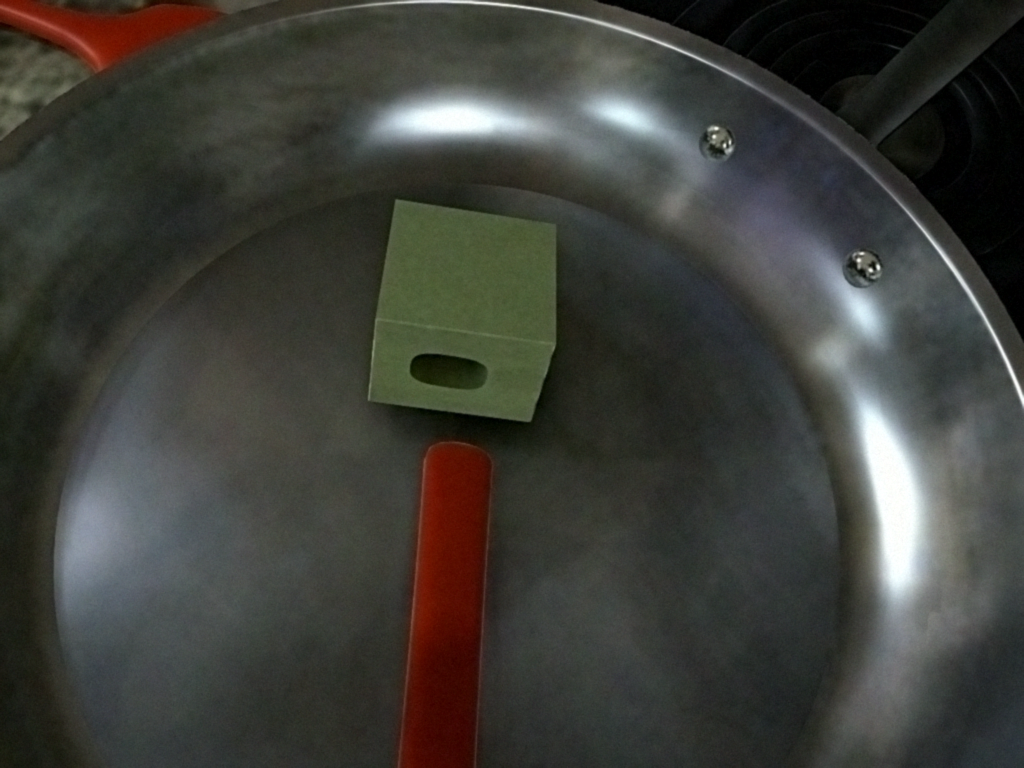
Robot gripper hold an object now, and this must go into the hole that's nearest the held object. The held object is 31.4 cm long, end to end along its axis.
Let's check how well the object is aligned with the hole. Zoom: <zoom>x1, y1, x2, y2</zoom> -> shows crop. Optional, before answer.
<zoom>240, 190, 720, 670</zoom>
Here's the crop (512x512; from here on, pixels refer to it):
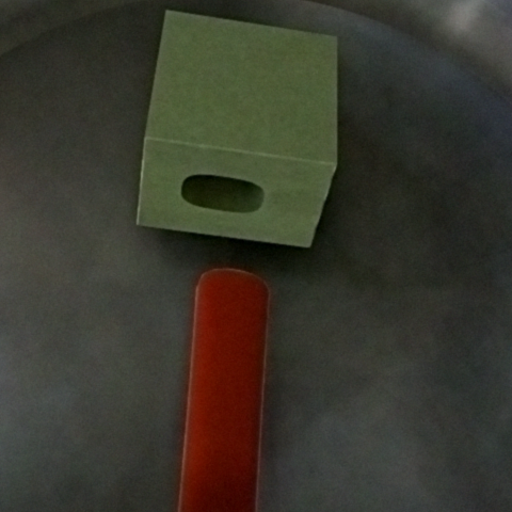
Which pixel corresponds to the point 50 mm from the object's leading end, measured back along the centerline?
(220,461)
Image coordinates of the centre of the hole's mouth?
(222,194)
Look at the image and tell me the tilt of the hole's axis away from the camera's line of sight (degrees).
50°
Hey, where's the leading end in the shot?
(234,275)
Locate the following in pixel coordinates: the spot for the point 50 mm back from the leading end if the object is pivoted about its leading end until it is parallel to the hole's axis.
(217,483)
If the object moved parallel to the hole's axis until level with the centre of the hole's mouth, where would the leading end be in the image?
(241,181)
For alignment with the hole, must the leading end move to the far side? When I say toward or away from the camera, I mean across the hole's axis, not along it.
yes
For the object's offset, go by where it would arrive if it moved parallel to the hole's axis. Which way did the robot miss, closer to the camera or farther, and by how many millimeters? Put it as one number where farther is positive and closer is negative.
-5.3 mm
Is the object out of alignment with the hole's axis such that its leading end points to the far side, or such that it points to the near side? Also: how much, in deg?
far side, 10°
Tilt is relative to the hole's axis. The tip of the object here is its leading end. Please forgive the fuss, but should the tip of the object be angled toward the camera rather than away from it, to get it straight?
Yes
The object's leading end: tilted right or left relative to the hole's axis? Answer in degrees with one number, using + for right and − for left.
0
